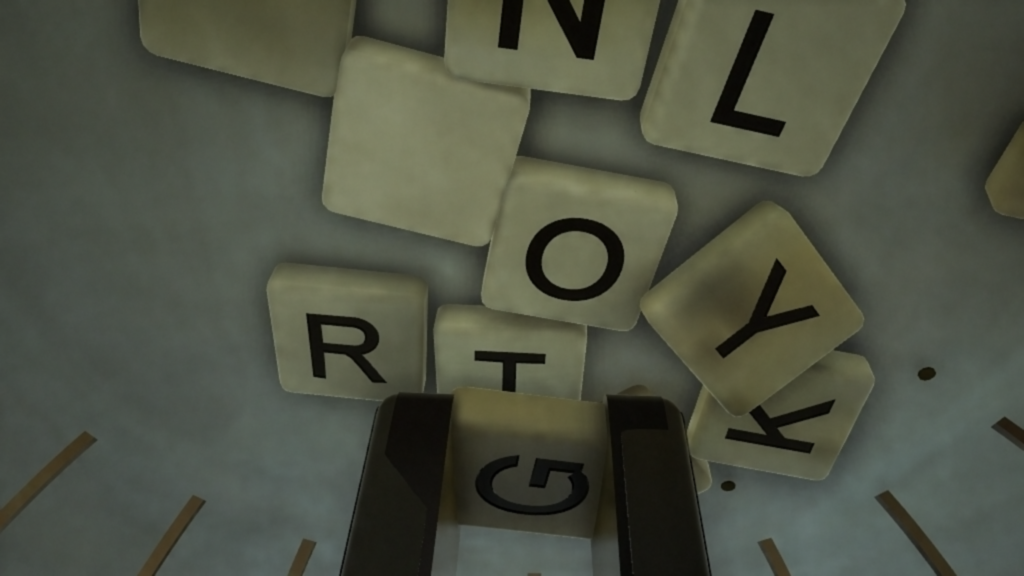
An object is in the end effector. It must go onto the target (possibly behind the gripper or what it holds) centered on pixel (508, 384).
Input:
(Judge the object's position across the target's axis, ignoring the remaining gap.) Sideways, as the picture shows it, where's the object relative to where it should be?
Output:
Too far right
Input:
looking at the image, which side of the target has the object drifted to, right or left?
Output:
right
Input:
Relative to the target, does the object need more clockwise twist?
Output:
No.
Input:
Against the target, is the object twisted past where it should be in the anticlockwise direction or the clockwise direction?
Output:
clockwise
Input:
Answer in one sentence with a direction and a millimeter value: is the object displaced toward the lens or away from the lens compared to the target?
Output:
It is displaced 6.1 mm toward the lens.
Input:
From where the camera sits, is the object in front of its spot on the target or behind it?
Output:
in front
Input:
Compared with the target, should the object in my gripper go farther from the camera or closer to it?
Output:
It should go farther from the camera.
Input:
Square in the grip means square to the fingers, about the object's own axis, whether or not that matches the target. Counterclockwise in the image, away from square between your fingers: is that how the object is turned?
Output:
No
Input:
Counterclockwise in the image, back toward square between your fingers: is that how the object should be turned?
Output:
Yes
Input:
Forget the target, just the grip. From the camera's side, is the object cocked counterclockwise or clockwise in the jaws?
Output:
clockwise
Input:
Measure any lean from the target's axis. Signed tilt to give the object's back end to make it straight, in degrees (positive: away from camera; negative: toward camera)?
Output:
-3.9°
